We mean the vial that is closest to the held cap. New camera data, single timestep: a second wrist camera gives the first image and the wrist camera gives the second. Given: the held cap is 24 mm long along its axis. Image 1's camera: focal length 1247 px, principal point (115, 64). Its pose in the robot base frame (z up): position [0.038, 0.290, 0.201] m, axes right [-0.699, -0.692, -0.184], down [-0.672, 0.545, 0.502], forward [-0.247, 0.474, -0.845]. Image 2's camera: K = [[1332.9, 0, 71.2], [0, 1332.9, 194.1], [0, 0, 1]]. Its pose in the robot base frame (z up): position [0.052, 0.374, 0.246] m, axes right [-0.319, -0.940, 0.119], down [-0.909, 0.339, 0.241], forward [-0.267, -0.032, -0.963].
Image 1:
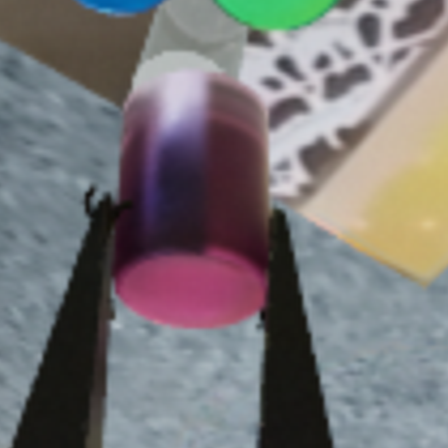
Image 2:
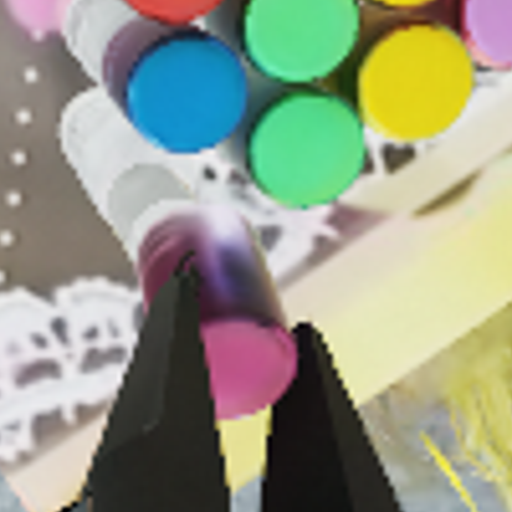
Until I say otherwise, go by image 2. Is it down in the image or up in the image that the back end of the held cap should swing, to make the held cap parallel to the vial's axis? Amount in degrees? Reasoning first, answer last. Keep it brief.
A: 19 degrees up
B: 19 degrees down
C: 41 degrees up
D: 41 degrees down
Leading end at (198, 255)
20 mm back along its center line: (224, 352)
If it were straight, that would be at (233, 303)
The difference has a component of 51.9 px down in the image
At about 7.92 px/mm, that's 51.9 / 7.92 = 6.6 mm
Its back end leans asin(6.6 / 20) = 19° that way, so its leading end points up in the image
Final answer: A
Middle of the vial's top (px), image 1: (182, 95)
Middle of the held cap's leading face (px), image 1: (195, 117)
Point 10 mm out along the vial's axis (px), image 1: (170, 141)
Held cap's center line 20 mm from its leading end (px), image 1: (191, 264)
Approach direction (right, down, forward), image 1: [0.18, -0.50, 0.85]
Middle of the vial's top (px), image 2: (174, 241)
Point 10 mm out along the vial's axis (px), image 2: (189, 263)
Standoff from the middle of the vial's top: 5.2 mm
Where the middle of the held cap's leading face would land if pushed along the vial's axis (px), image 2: (190, 244)
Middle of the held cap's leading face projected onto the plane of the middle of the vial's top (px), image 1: (200, 93)
